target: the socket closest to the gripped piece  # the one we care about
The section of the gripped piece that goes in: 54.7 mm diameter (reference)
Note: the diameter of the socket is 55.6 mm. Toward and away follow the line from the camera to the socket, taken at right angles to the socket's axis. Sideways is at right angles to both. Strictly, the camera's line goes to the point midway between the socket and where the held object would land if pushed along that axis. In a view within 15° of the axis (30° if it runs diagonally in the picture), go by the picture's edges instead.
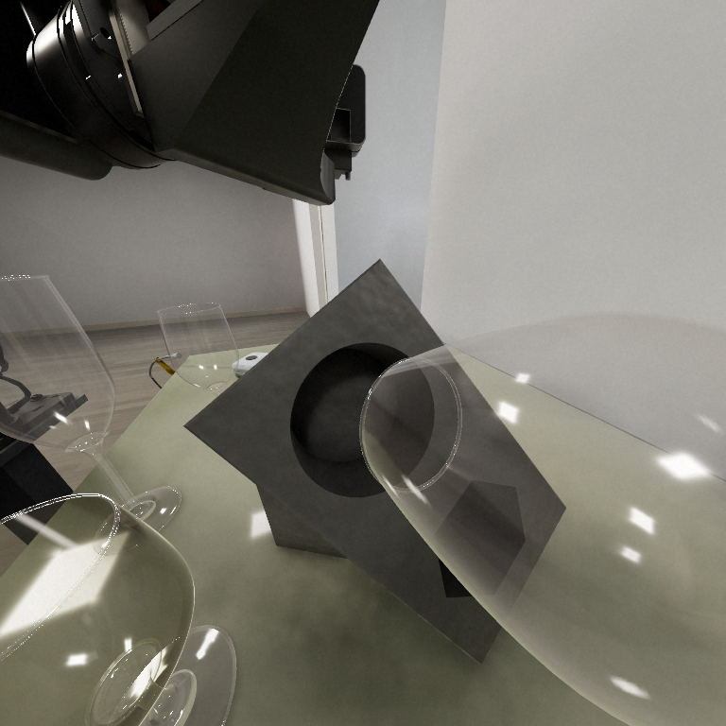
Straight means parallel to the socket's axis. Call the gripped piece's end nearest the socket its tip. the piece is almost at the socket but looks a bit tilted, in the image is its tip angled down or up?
its tip is angled down.

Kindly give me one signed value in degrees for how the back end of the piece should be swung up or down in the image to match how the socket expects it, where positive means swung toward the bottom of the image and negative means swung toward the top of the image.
+6°

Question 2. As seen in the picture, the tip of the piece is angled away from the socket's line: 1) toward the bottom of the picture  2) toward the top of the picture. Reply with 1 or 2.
1

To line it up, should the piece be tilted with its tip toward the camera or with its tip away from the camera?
Tilt it 7° with its tip away from the camera.

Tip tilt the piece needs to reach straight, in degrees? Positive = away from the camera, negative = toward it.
+7°

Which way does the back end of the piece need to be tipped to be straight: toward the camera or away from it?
The back end needs to be tipped toward the camera.

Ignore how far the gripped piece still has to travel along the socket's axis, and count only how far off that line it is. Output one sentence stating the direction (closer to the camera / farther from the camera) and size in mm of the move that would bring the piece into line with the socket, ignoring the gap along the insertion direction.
Move it 11.9 mm closer to the camera.

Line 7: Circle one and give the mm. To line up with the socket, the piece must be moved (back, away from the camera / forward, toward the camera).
Forward, toward the camera, 11.9 mm

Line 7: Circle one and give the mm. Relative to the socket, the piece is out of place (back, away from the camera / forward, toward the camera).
Back, away from the camera, 11.9 mm

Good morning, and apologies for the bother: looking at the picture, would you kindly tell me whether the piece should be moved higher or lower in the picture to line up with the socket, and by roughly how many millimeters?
Lower, by 6.2 mm
